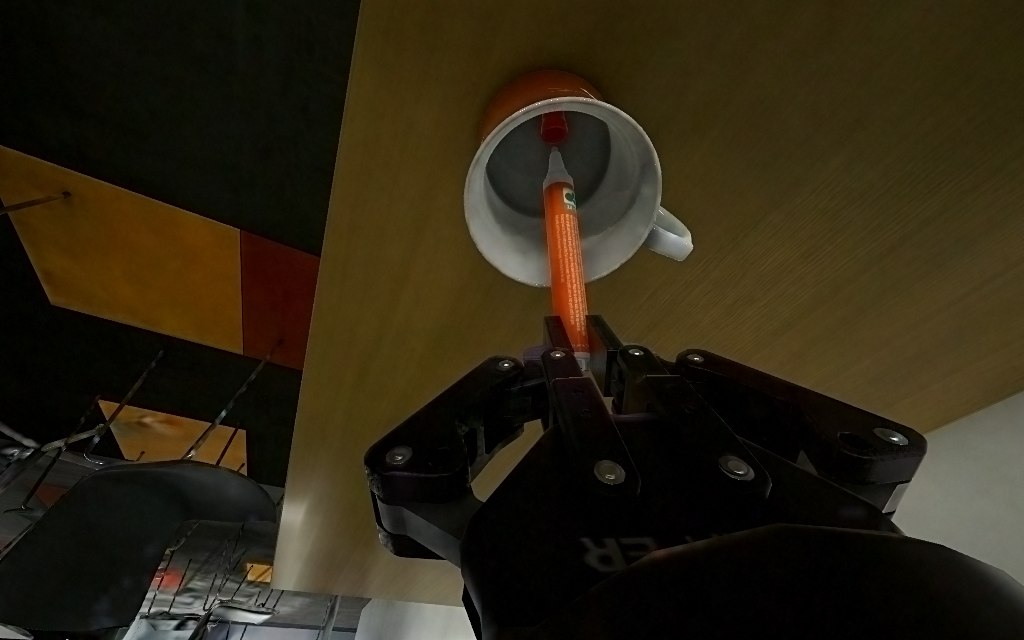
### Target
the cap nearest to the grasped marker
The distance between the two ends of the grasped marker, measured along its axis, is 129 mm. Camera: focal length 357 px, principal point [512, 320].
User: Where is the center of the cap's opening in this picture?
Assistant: [554, 135]
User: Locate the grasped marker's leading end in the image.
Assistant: [554, 148]
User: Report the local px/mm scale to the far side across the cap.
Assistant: 1.1
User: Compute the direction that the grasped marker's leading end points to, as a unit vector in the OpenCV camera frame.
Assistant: [-0.04, -0.95, 0.32]
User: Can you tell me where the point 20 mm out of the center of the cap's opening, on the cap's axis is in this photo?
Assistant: [556, 167]
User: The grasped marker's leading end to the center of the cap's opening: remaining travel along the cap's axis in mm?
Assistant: 6.8 mm
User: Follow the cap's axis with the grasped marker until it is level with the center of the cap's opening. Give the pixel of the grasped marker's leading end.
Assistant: [553, 137]
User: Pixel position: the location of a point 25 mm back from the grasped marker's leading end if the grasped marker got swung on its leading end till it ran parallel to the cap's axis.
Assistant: [556, 188]
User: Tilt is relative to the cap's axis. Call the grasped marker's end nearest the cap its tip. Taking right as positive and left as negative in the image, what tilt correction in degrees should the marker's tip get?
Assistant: 1.7°
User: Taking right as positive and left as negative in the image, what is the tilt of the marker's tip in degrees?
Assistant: -1.7°
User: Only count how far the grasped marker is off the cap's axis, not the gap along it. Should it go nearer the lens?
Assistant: Yes
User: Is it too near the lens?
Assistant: No
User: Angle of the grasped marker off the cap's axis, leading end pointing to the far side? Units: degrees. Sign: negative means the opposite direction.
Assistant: 9.9
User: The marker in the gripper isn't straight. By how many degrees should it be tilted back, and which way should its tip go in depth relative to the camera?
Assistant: 9.9°, tip toward the camera
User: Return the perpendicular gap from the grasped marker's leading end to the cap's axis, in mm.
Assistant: 1.9 mm
